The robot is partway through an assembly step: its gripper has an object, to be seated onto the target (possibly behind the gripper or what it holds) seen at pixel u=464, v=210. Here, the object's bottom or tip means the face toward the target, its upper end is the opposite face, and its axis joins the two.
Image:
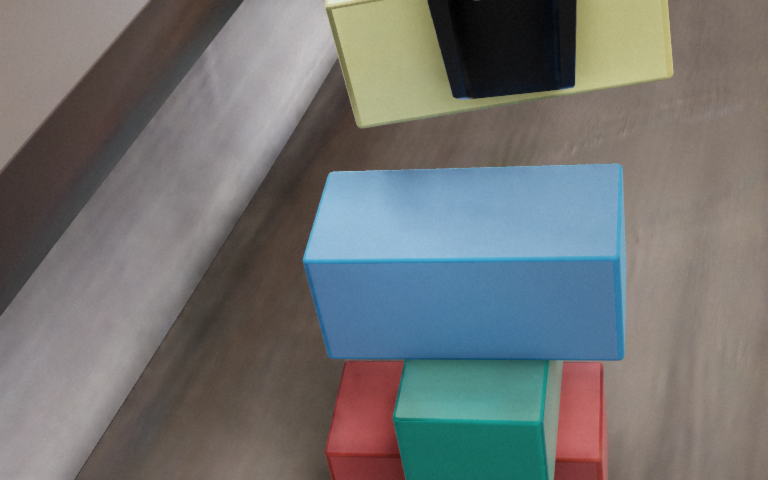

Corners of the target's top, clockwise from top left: [327, 169], [624, 161], [622, 259], [298, 262]
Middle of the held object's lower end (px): [508, 66]

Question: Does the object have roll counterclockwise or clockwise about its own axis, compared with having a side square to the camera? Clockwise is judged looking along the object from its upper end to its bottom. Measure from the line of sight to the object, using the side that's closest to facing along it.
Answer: Clockwise

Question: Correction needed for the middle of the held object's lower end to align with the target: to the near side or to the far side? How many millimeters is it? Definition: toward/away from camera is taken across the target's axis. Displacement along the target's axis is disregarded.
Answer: 23.8 mm to the near side

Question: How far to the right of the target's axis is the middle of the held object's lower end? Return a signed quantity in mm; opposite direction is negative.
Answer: +12.1

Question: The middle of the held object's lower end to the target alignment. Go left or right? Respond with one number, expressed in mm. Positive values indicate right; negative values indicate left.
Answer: -12.1
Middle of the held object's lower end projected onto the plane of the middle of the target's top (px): [515, 131]

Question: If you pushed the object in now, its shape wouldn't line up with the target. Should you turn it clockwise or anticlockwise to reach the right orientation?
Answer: Turn it clockwise.

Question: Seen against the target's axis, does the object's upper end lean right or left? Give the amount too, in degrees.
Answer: 3° left

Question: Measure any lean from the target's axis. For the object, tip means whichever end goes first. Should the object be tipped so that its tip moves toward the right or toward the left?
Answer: Its tip should move toward the left.
